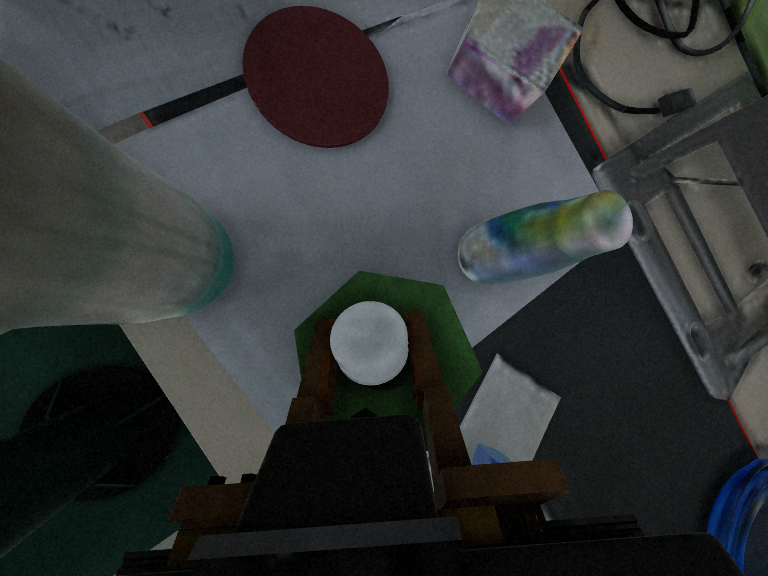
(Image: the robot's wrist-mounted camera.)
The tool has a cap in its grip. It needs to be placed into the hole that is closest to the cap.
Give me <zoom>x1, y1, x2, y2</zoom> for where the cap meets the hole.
<zoom>280, 270, 450, 440</zoom>
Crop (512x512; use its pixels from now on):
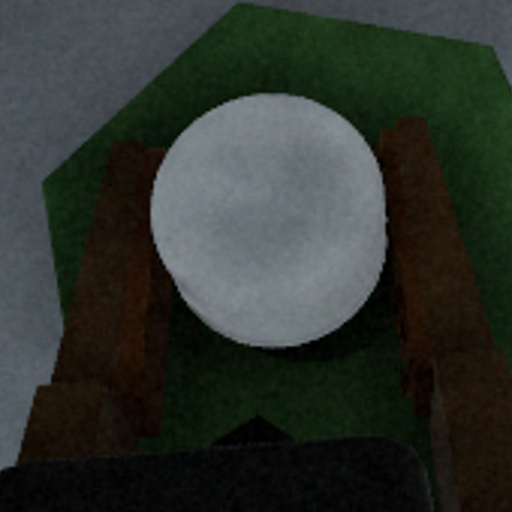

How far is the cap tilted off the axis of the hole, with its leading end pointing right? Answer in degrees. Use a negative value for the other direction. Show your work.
Leading end at (277, 234)
10 mm back along its center line: (270, 211)
If it were straight, that would be at (269, 215)
The difference has a component of 0.8 px right
At about 7.7 px/mm, that's 0.8 / 7.7 = 0.1 mm
Its tail end leans asin(0.1 / 10) = 1° that way, so its leading end points left
Final answer: -1

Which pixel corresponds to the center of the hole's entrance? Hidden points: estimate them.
(309, 240)

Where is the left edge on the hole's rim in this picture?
(195, 242)

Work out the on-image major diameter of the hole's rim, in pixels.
232 px

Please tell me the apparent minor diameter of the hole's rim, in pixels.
227 px

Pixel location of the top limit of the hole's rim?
(310, 132)

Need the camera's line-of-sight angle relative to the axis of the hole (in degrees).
15°

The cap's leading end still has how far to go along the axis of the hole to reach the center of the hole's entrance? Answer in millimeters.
Hard to tell when looking along the axis: probably 0 to 13 mm. A look from the side would settle it.

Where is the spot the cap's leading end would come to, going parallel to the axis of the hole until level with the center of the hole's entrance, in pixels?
(283, 247)

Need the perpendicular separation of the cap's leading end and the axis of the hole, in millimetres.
4.1 mm
